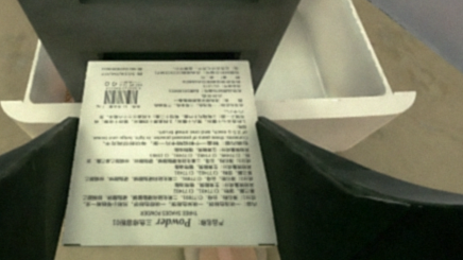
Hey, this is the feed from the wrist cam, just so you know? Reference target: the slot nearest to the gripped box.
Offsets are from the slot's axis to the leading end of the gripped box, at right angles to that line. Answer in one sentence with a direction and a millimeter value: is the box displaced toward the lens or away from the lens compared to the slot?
It is displaced 14.7 mm toward the lens.
